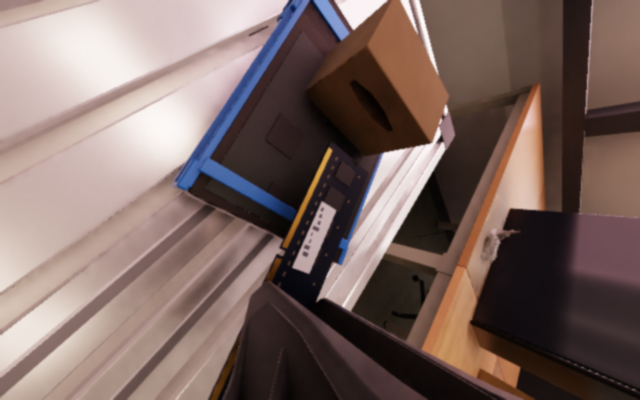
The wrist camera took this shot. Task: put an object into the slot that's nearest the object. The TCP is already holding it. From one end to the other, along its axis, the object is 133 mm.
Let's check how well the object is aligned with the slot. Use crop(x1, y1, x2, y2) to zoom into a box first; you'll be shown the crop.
crop(130, 0, 440, 310)
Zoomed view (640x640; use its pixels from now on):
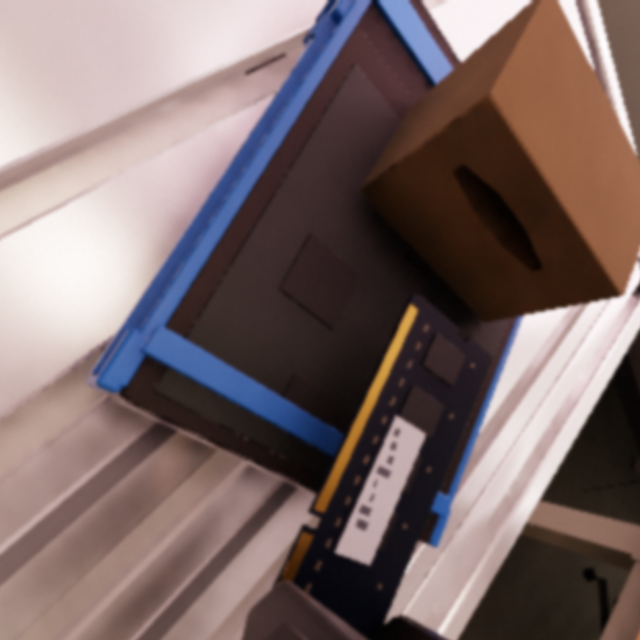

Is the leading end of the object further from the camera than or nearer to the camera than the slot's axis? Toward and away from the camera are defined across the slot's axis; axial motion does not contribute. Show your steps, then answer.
Leading end at (455, 326), slot at (501, 222)
Gap along the axis ≈ 27.6 mm
Pushed straight in, it lands at (494, 244)
Its miss has a component of 22.1 px further from the camera
Scale that way ≈ 2.82 px/mm
Offset = 22.1 / 2.82 = 7.8 mm
=> Further

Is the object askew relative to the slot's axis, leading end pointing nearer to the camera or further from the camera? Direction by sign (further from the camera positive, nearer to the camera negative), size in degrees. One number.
-5

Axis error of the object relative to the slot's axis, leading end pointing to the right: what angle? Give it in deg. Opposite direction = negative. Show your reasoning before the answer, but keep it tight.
Leading end at (455, 326)
50 mm back along its center line: (373, 513)
If it were straight, that would be at (367, 510)
The difference has a component of 6.9 px to the right
At about 4.48 px/mm, that's 6.9 / 4.48 = 1.5 mm
Its rear end leans asin(1.5 / 50) = 2° that way, so its leading end points to the left
=> -2
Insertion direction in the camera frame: [0.43, -0.86, 0.28]
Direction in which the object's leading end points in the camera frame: [0.40, -0.89, 0.21]
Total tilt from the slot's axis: 5°
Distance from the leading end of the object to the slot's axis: 7.9 mm
